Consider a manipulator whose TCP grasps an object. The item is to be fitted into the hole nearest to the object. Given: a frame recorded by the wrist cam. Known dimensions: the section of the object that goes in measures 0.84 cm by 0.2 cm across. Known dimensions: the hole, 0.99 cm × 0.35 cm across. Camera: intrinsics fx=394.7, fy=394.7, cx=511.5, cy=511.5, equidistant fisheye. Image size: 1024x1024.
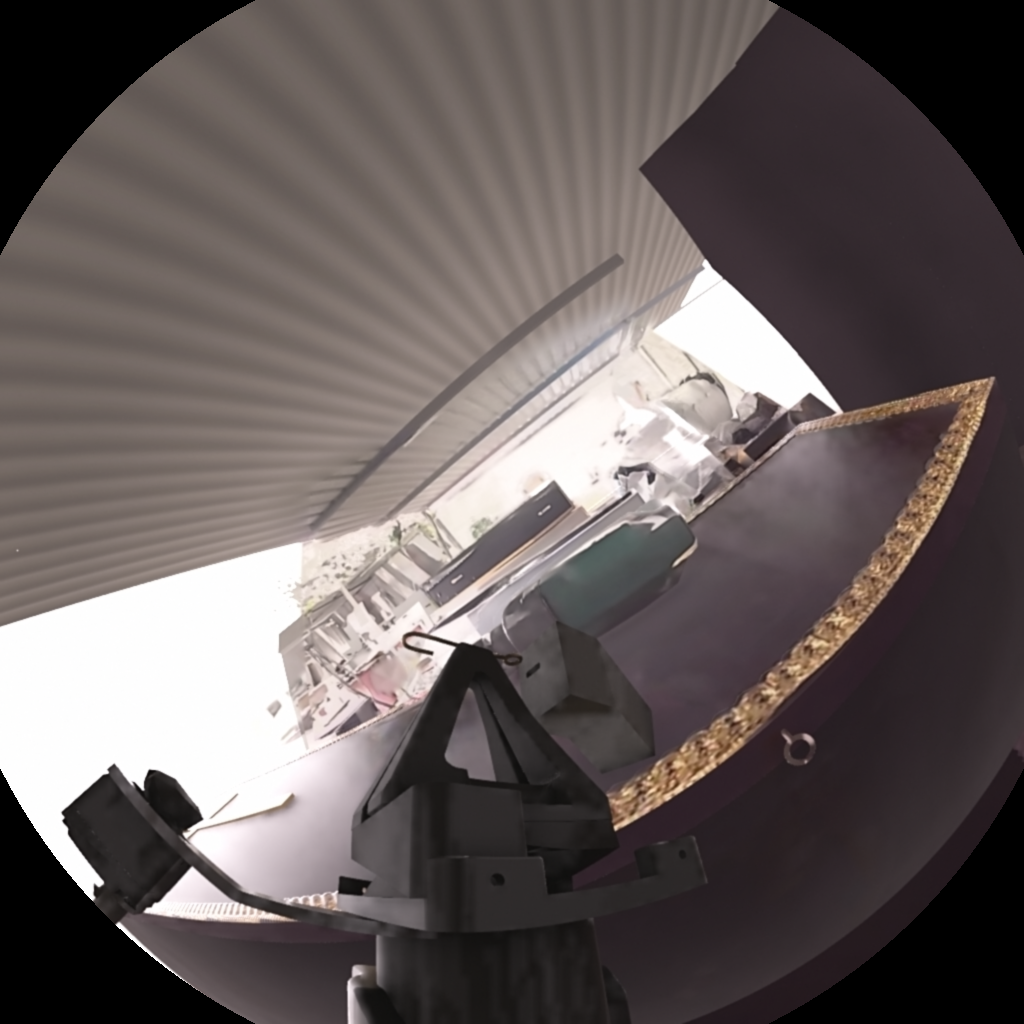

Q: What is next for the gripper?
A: Swing the object's rear end 8° up in the image and 3° closer to the camera, pivoting on its leading end. Shift the object 2 mm down in the image and 1 mm closer to the camera. Then guide it straight in.
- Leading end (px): (521, 661)
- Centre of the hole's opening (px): (533, 670)
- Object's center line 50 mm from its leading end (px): (405, 632)
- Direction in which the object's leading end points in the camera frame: [0.88, 0.34, 0.33]
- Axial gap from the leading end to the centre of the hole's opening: 7 mm
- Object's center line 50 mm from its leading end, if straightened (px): (413, 616)
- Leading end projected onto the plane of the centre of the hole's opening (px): (534, 666)
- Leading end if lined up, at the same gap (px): (520, 665)
